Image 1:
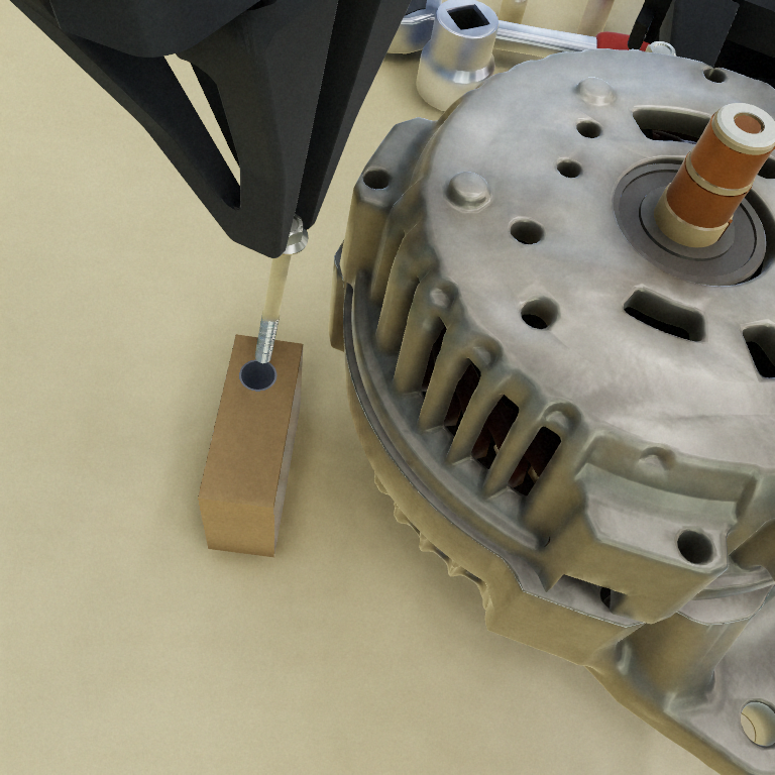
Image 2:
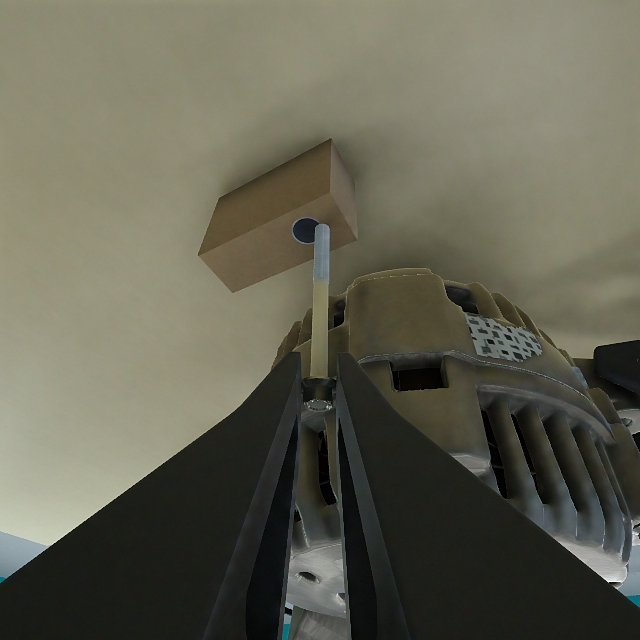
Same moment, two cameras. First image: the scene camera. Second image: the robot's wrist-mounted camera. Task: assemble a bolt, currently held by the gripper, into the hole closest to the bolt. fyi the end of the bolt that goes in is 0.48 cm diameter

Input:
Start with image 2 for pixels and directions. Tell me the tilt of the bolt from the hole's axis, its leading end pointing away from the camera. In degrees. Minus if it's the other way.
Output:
-7
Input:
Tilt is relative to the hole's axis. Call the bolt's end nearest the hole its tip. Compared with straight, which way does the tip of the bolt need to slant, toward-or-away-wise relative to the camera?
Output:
Away from the camera
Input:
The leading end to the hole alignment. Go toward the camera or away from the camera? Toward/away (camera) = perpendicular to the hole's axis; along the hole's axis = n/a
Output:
Away
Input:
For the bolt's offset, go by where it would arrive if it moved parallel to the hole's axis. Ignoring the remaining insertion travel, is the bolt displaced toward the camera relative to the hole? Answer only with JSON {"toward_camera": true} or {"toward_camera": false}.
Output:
{"toward_camera": true}
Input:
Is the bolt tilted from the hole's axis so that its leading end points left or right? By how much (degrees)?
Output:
Left, 1°
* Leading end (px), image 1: [263, 357]
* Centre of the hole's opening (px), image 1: [258, 375]
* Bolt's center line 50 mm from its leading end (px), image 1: [281, 258]
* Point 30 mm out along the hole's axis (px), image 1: [255, 315]
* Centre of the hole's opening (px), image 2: [307, 230]
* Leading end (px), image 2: [322, 228]
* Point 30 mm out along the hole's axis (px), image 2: [302, 290]
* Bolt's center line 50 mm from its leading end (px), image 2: [319, 356]
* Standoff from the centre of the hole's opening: 1.4 mm
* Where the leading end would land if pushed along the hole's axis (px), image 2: [322, 225]
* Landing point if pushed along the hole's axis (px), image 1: [263, 359]
